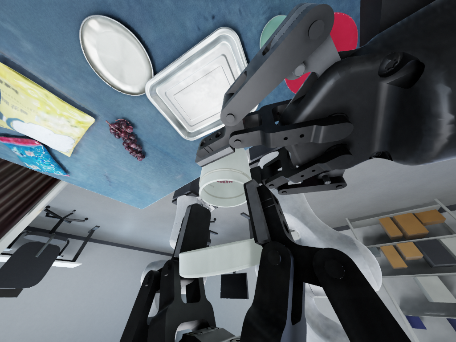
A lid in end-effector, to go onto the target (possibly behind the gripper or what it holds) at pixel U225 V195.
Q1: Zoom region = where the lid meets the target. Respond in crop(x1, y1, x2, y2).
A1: crop(110, 130, 290, 310)
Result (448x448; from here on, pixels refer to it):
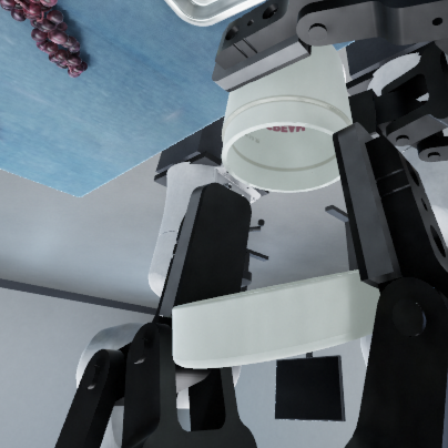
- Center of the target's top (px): (287, 163)
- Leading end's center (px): (285, 284)
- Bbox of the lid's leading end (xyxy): [172, 264, 391, 307]
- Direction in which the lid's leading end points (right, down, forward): [-0.17, -0.88, 0.45]
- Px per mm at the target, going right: 2.9
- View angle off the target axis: 59°
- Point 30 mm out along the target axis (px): (286, 254)
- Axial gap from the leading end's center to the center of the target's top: 0.040 m
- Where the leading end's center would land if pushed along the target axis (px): (288, 149)
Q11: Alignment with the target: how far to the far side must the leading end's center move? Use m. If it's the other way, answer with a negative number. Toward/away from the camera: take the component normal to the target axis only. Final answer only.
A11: 0.008
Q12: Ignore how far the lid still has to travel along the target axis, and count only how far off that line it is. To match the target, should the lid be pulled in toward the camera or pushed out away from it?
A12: Pushed out
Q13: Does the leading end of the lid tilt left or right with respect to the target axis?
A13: Left
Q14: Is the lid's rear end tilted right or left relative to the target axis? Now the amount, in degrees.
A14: Right, 10°
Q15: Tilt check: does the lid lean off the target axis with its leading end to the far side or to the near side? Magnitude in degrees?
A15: Near side, 14°
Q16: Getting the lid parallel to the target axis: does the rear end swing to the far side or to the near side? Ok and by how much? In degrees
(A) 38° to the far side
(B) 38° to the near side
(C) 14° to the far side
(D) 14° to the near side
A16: D
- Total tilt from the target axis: 18°
